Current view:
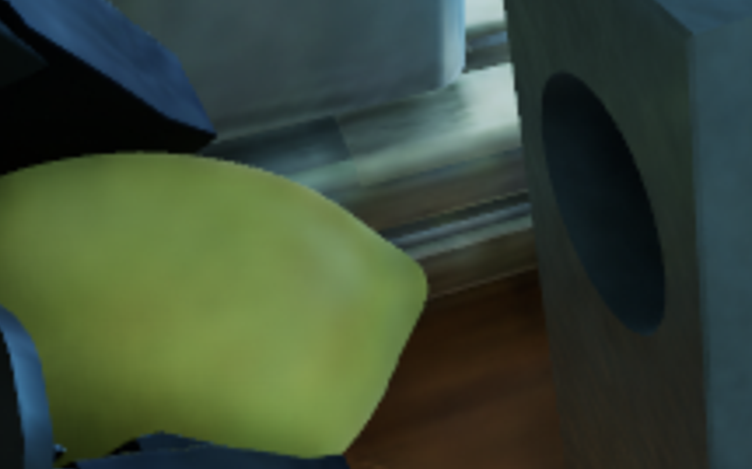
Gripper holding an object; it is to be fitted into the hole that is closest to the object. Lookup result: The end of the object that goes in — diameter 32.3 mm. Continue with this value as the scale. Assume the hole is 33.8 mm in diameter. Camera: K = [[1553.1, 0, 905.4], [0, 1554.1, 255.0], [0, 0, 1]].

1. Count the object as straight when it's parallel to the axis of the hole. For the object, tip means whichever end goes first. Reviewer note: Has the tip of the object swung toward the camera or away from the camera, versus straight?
The tip has swung 11° away from the camera.

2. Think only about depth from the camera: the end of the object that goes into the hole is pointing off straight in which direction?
Away from the camera

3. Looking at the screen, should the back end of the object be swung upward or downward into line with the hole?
downward

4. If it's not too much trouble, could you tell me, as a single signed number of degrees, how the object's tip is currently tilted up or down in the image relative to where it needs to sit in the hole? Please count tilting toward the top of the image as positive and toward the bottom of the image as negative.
-5°

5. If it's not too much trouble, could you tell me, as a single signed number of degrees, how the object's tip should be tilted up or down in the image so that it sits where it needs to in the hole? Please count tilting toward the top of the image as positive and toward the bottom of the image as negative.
+5°

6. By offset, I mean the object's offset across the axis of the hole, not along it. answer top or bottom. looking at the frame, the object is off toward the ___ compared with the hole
bottom

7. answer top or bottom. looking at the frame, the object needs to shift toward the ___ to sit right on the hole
top
